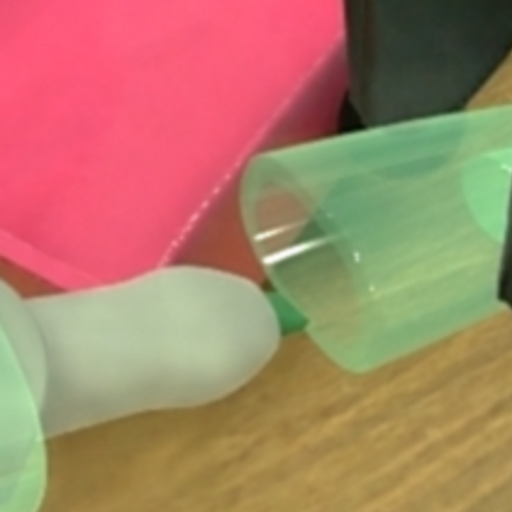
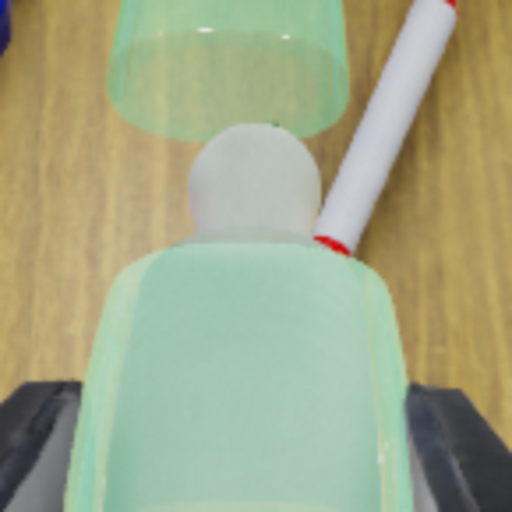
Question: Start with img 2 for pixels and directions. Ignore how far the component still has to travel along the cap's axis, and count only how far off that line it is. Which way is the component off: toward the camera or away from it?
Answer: Away from the camera, 3.0 mm.
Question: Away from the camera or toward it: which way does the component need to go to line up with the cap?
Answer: toward
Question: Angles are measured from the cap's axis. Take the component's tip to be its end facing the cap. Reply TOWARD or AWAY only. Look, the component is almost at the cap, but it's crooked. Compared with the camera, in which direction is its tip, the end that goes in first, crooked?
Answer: AWAY
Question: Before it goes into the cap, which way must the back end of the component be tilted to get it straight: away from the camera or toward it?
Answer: The back end must be tilted 10° away from the camera.
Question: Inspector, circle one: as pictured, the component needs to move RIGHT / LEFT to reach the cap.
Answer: Left
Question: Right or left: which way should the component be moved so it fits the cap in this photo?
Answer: left
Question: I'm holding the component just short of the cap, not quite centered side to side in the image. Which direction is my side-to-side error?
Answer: Rightward.
